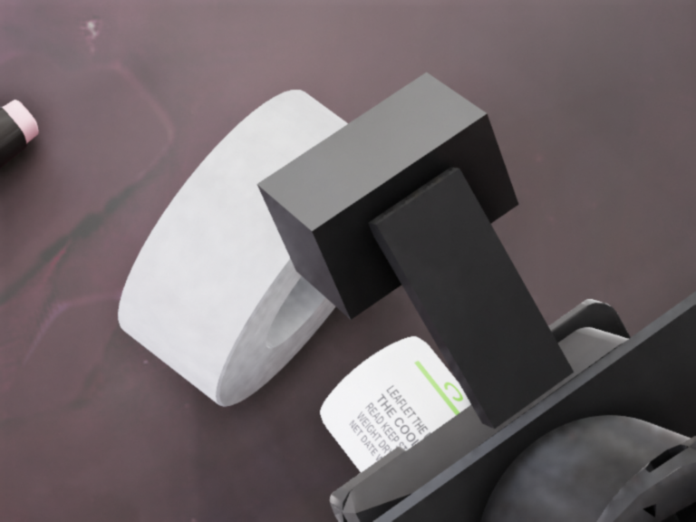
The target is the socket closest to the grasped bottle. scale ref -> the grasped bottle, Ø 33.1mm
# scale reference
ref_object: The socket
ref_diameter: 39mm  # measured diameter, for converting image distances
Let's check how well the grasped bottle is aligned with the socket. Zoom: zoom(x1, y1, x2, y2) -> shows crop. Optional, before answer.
zoom(90, 140, 470, 520)
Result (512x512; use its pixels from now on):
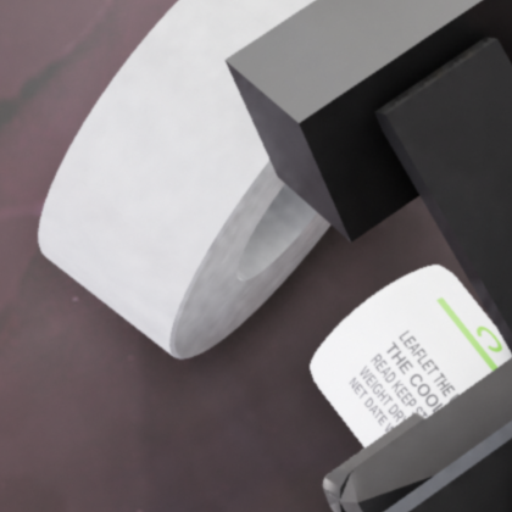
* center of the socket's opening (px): (302, 198)
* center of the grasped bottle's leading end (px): (374, 316)
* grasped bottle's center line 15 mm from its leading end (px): (423, 377)
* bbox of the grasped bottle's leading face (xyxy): [306, 261, 442, 370]
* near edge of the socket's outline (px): (285, 183)
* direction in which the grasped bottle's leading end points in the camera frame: [-0.60, -0.75, 0.29]
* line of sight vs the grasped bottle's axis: 76 deg
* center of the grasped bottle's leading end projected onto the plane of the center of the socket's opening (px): (273, 239)
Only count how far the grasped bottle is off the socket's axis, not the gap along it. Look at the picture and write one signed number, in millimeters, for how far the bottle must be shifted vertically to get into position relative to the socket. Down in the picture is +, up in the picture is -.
-9.5 mm
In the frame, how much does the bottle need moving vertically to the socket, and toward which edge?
9.5 mm, toward the top edge
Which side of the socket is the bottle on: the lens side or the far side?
the far side
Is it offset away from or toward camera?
Away
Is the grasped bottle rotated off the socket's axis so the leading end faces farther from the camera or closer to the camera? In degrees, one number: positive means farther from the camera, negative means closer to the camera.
5
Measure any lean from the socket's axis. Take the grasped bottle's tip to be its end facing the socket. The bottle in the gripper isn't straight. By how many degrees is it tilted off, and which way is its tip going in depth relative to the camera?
5°, tip away from the camera
